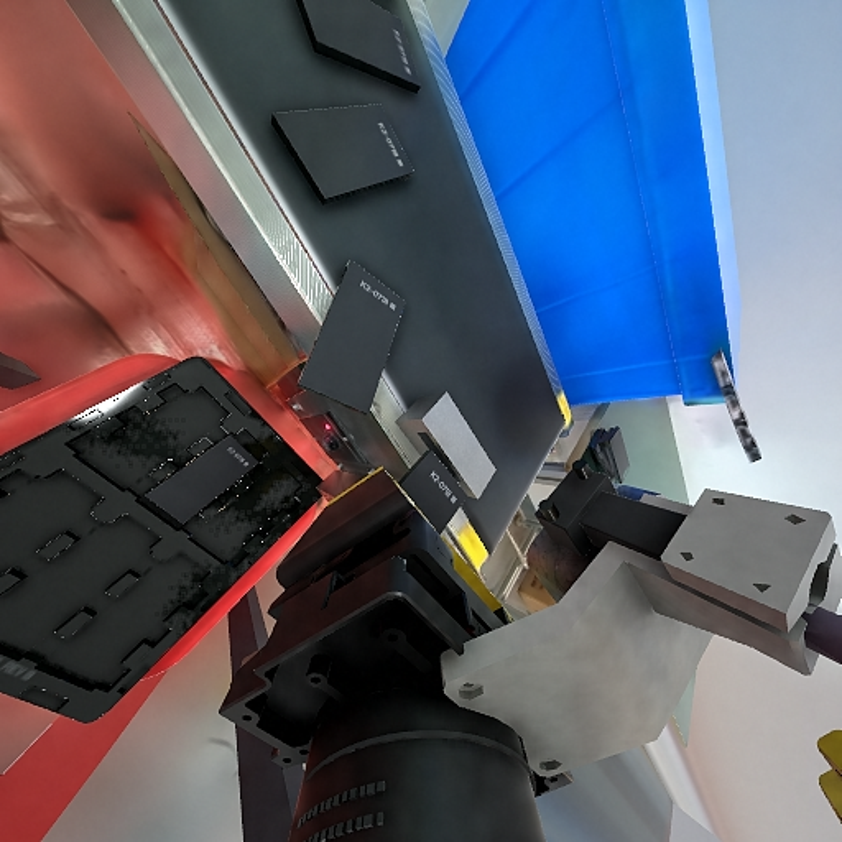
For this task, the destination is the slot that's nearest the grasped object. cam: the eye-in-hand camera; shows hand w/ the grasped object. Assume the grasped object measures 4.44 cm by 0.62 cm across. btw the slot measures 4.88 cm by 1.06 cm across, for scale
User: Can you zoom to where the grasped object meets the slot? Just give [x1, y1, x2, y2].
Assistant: [350, 370, 520, 540]
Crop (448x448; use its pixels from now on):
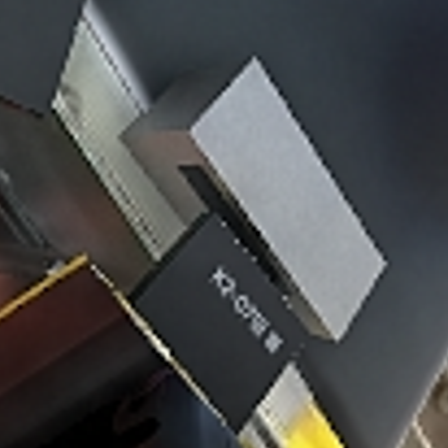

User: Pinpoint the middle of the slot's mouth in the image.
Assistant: x=237, y=233

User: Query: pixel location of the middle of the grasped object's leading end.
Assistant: x=258, y=272

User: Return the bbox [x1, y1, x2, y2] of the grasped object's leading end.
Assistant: [201, 209, 312, 333]

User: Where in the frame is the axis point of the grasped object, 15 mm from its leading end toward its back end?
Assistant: x=223, y=316

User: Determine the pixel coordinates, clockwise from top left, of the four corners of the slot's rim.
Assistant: x=175, y=165, x=201, y=164, x=296, y=297, x=268, y=292

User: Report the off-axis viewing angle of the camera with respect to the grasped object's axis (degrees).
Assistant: 67

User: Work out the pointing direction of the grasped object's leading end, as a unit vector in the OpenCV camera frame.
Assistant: [0.62, -0.64, 0.45]

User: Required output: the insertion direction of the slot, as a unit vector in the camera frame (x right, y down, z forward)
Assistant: [0.58, -0.65, 0.49]

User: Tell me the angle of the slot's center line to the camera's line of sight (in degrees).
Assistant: 64

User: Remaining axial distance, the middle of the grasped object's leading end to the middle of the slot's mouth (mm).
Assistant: 5.5 mm

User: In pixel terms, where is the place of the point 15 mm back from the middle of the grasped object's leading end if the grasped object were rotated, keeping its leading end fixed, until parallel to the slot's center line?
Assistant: x=226, y=317

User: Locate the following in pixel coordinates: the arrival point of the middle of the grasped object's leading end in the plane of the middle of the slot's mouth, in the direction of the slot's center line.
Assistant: x=269, y=257

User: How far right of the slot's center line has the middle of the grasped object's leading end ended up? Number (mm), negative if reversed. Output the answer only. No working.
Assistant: +10.5

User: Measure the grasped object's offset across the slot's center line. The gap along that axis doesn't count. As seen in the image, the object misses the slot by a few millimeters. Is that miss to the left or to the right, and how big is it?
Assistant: To the right, 10.5 mm
